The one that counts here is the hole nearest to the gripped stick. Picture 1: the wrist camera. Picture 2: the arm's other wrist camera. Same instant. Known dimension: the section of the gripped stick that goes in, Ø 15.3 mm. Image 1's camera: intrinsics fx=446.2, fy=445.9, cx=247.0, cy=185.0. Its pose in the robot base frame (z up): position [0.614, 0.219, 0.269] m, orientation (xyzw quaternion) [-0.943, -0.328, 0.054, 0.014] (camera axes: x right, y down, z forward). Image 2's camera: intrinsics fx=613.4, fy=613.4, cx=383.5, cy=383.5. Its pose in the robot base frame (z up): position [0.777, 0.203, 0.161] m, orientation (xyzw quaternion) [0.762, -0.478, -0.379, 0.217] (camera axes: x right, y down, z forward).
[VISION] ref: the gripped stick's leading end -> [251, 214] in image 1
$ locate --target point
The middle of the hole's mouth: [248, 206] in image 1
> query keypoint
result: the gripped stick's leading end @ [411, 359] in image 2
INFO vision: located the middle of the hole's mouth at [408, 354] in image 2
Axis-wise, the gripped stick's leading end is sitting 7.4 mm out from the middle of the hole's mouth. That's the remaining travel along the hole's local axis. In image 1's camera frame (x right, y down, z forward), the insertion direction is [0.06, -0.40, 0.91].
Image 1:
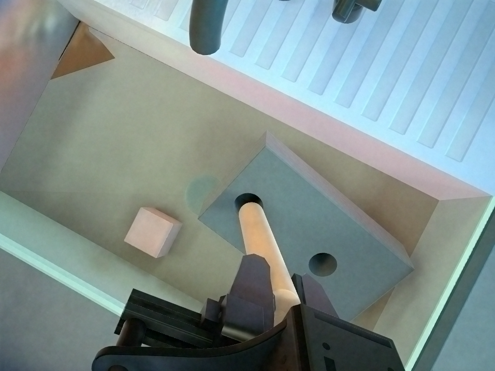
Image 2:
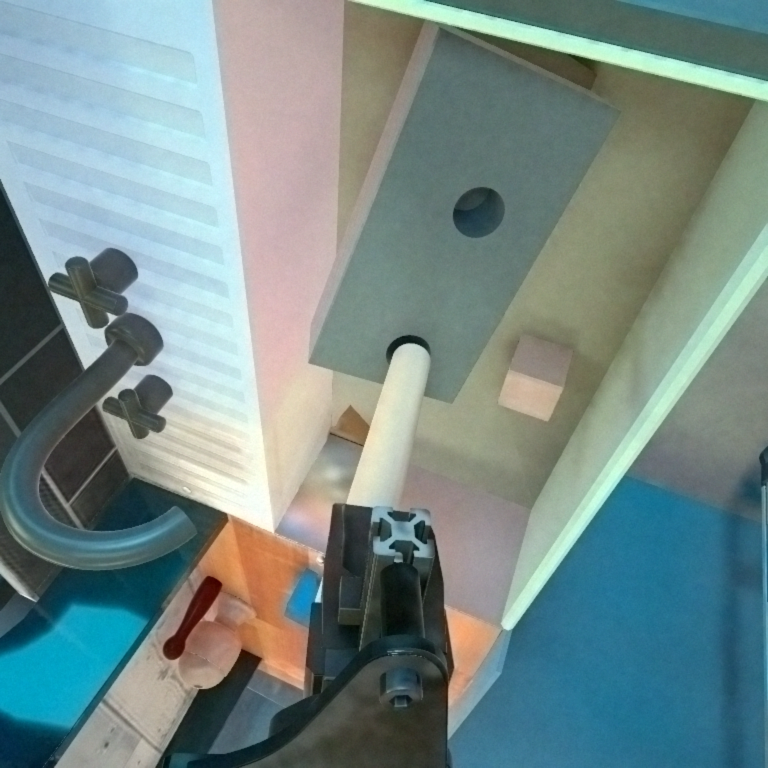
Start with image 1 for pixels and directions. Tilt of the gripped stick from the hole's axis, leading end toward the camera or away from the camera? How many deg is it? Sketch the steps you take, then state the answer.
Leading end at [251, 214]
50 mm back along its center line: [260, 243]
If it were straight, that would be at [245, 260]
The difference has a component of 17.4 px toward the camera
At about 1.73 px/mm, that's 17.4 / 1.73 = 10.1 mm
Its rear end leans asin(10.1 / 50) = 12° that way, so its leading end points away from the camera
So: 12° away
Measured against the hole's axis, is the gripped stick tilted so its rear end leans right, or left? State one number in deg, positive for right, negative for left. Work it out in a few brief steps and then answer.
Leading end at [251, 214]
50 mm back along its center line: [260, 243]
If it were straight, that would be at [245, 260]
The difference has a component of 12.5 px right
At about 2.02 px/mm, that's 12.5 / 2.02 = 6.2 mm
Its rear end leans asin(6.2 / 50) = 7° that way, so its leading end points left
So: 7
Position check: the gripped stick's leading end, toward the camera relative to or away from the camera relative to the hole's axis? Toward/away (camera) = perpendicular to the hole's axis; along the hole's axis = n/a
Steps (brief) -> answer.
Image 1: leading end at [251, 214], hole at [248, 206]
Image 2: leading end at [411, 359], hole at [408, 354]
Let g be the gap along the axis, d the offset away from image 1's camera, and s the offset to the right in image 1
s ≈ 2.2 mm
In image 1 it looks 4.3 mm out along the axis: 0.45 g + 0.89 d - 0.01 s = 4.3
In image 2 it looks 2.3 mm out along the axis: 0.57 g - 0.05 d - 0.82 s = 2.3
Solving: g = 7.3 mm, d = 1.2 mm
So: Away
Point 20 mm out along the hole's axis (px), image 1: [246, 222]
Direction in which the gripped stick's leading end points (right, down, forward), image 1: [-0.09, -0.22, 0.97]
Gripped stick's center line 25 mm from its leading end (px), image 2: [402, 394]
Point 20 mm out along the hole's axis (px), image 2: [413, 383]
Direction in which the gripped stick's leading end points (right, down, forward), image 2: [0.17, -0.53, 0.83]
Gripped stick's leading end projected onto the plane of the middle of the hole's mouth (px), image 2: [409, 349]
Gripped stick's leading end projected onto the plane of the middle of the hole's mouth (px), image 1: [251, 208]
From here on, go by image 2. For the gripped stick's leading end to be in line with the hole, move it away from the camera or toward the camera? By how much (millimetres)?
2.3 mm away
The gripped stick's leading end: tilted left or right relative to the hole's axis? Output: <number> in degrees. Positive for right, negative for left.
12
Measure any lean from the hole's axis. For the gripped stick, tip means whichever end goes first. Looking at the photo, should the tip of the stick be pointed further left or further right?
It should be pointed further left.
